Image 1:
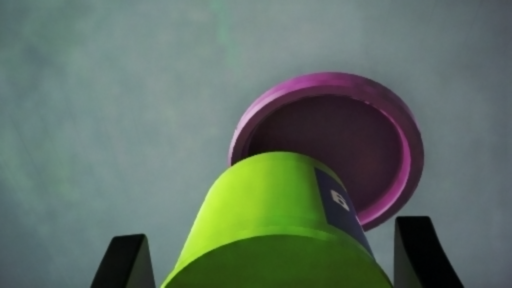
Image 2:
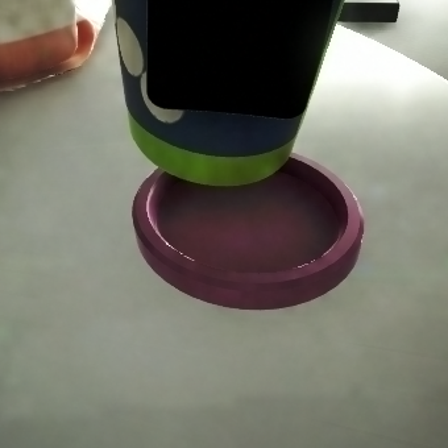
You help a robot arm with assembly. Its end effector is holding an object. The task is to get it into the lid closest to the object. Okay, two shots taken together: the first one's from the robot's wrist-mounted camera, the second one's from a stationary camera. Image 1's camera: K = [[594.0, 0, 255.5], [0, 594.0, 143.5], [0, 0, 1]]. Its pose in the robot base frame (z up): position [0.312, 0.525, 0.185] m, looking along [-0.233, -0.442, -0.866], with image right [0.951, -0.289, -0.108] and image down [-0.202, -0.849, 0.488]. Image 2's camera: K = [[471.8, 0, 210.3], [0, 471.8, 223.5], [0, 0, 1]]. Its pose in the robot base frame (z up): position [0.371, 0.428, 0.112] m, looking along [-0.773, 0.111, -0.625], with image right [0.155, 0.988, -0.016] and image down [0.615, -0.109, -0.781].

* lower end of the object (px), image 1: x=275, y=214
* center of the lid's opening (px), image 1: x=323, y=167
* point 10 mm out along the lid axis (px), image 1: x=322, y=189
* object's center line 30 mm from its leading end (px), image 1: x=278, y=284
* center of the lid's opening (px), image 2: x=246, y=200
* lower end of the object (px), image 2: x=211, y=132
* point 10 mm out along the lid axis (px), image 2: x=247, y=159
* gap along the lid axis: 10 mm
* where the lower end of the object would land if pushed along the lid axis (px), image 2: x=211, y=169
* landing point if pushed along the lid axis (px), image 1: x=278, y=193
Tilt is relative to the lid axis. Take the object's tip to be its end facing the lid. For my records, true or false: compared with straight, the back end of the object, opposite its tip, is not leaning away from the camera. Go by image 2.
True
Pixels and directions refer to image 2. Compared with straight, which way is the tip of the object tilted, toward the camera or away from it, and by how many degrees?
Away from the camera, 6°
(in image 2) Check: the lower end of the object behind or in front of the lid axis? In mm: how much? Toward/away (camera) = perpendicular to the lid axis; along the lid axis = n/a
behind, 12 mm
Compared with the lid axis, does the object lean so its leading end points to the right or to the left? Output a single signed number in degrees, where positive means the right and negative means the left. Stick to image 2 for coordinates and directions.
-7
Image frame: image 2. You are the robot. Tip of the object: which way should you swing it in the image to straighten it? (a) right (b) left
a
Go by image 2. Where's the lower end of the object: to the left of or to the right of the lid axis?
left
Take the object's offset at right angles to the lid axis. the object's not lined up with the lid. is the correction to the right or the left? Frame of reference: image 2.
to the right
